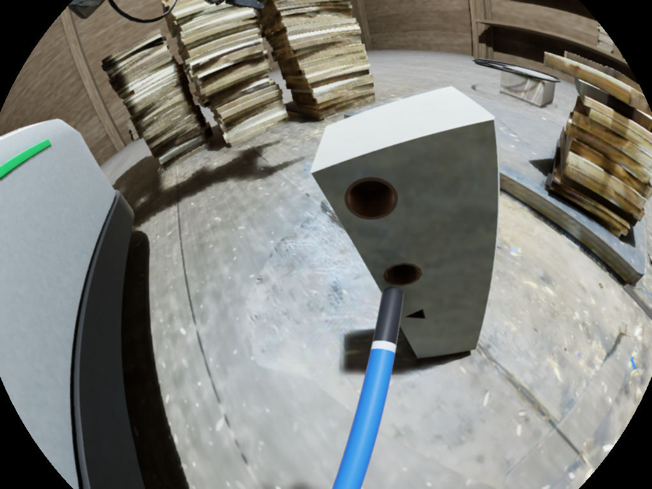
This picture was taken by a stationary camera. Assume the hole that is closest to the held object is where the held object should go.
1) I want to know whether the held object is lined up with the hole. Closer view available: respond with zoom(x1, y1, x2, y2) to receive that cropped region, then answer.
zoom(320, 240, 460, 380)
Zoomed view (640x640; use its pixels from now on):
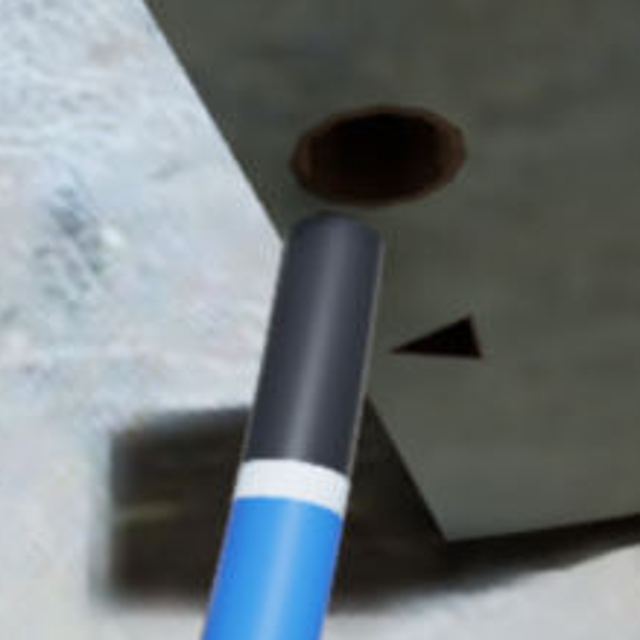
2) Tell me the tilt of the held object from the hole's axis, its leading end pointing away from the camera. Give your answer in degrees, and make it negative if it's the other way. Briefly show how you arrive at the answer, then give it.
If it were straight, the held object would be seen about 59° from end-on
It's seen about 61° from end-on
Its back end leans 61 - 59 = 2° away from the camera, so its leading end points toward the camera
So: -2
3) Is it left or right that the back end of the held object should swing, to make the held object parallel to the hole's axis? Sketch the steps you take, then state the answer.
Leading end at (336, 224)
20 mm back along its center line: (294, 477)
If it were straight, that would be at (341, 477)
The difference has a component of 47.6 px left
At about 14.94 px/mm, that's 47.6 / 14.94 = 3.2 mm
Its back end leans asin(3.2 / 20) = 9° that way, so its leading end points right
So: right
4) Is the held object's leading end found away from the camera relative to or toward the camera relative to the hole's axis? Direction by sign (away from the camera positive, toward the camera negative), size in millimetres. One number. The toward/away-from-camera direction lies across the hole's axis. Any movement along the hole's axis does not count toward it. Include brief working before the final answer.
Leading end at (336, 224), hole at (378, 160)
Gap along the axis ≈ 2.0 mm
Pushed straight in, it lands at (335, 202)
Its miss has a component of 38.6 px away from the camera
Scale that way ≈ 7.41 px/mm
Offset = 38.6 / 7.41 = 5.2 mm
So: 5.2
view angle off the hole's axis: 56 degrees
